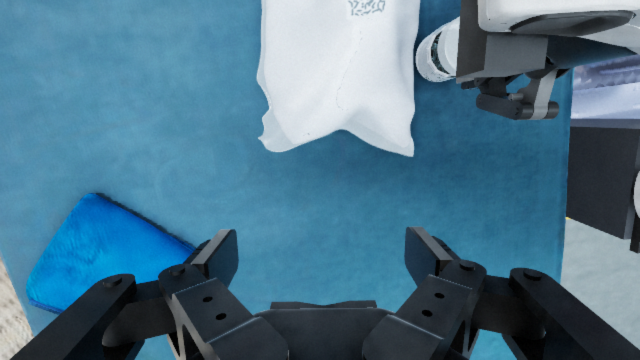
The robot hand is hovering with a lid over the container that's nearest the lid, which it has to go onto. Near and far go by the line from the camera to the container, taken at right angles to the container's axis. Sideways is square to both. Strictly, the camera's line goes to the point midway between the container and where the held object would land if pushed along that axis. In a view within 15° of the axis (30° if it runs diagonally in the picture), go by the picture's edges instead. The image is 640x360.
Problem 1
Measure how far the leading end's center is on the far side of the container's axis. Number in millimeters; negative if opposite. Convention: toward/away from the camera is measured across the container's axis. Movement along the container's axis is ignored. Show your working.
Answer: Leading end at (463, 47), container at (453, 50)
Gap along the axis ≈ 3.4 mm
Pushed straight on, it lands at (462, 48)
Its miss has a component of 9.2 px farther from the camera
Scale that way ≈ 1.07 px/mm
Offset = 9.2 / 1.07 = 8.6 mm
Answer: 8.6

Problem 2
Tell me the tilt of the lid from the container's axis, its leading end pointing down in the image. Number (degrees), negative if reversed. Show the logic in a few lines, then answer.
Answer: Leading end at (463, 47)
10 mm back along its center line: (470, 44)
If it were straight, that would be at (469, 44)
The difference has a component of 0.6 px down in the image
At about 1.1 px/mm, that's 0.6 / 1.1 = 0.5 mm
Its tail end leans asin(0.5 / 10) = 3° that way, so its leading end points up in the image
Answer: -3

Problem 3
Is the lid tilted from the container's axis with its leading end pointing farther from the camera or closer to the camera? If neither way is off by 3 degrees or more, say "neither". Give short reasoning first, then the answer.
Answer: If it were straight, the lid would be seen about 28° from end-on
It's seen about 34° from end-on
Its tail end leans 34 - 28 = 6° farther from the camera, so its leading end points closer to the camera
Answer: closer
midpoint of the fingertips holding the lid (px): (470, 46)
